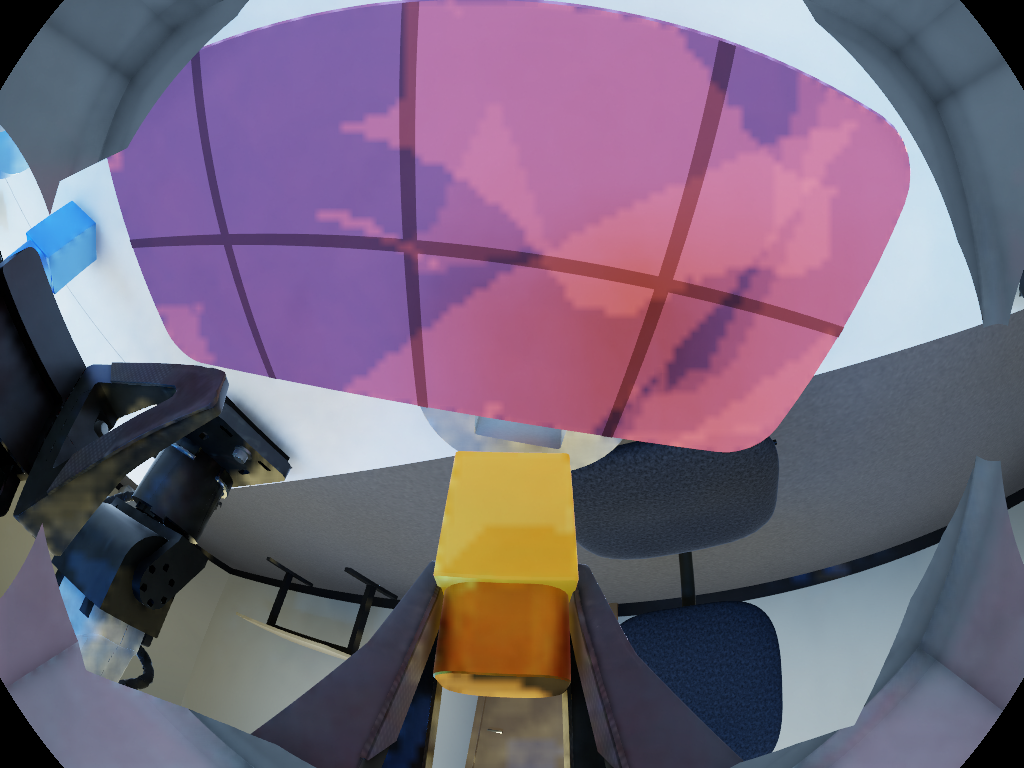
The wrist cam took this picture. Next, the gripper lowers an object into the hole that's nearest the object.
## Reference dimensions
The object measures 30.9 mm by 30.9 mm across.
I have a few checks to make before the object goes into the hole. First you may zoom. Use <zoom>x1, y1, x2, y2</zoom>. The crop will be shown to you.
<zoom>300, 298, 770, 768</zoom>
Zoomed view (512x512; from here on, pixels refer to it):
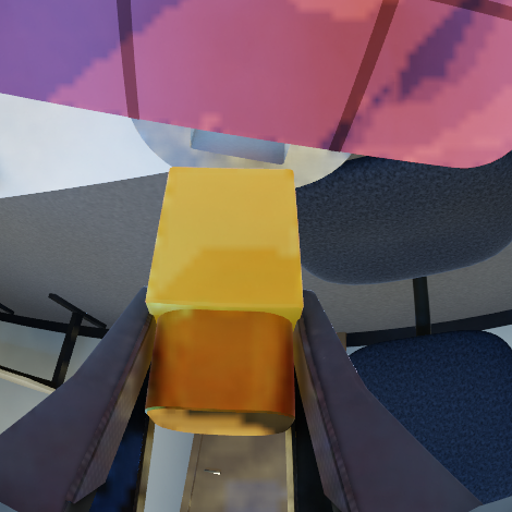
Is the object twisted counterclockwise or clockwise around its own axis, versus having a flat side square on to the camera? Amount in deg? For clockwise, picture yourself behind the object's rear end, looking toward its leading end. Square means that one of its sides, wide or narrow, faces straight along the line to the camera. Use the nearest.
Counterclockwise, 2 degrees
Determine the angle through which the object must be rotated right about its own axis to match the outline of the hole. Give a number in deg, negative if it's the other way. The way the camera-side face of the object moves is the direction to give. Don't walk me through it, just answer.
8
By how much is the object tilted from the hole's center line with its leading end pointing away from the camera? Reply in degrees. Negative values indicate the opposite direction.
7
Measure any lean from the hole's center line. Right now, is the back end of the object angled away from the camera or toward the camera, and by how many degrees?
Toward the camera, 7 degrees
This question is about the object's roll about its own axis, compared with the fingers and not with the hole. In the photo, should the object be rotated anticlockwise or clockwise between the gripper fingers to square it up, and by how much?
It should be rotated 2° clockwise between the fingers.
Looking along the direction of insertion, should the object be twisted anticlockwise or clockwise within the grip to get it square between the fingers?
clockwise
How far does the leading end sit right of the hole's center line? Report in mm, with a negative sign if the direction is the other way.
0.7
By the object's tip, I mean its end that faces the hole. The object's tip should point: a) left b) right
b
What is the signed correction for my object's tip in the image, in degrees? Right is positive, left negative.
5°
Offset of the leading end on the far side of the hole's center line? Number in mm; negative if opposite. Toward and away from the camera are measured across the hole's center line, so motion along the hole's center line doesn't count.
2.2
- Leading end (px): [231, 206]
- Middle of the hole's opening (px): [242, 125]
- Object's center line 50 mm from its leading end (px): [222, 389]
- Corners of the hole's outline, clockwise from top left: [194, 78], [305, 98], [283, 165], [189, 148]
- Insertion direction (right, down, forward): [0.14, -0.68, 0.72]
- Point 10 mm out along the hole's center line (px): [238, 150]
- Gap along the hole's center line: 27.6 mm
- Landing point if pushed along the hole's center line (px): [244, 130]
